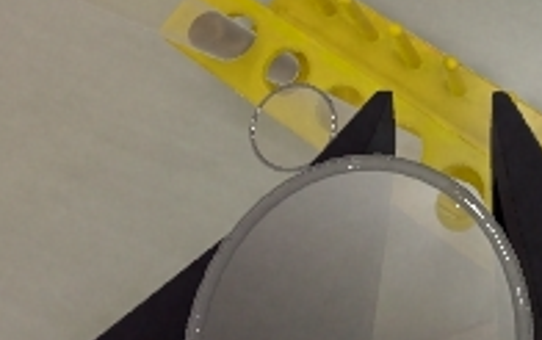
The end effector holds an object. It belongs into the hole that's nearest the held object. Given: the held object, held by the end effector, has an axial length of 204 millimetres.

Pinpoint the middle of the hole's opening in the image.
(459, 191)
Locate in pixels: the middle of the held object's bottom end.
(459, 205)
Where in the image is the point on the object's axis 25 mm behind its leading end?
(457, 207)
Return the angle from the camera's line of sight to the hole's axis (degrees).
2
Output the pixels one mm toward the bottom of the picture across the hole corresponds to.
2.5
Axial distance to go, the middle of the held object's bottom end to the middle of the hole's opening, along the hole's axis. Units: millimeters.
Can't tell exactly when looking along the axis: probably 0 to 12 mm. A side view would help.
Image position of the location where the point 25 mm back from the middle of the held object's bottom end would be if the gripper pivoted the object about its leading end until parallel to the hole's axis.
(457, 208)
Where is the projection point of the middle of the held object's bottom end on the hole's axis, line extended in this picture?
(458, 191)
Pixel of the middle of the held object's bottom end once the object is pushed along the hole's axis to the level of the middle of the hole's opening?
(459, 205)
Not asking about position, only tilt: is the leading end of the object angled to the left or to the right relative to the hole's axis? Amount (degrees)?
0°
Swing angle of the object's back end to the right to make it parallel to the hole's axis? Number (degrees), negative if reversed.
0
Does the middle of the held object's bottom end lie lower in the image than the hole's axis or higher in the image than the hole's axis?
lower
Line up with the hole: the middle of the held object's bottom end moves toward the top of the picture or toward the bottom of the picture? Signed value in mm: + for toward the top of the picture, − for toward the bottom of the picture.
5
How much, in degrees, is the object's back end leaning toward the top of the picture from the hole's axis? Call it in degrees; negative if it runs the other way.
1
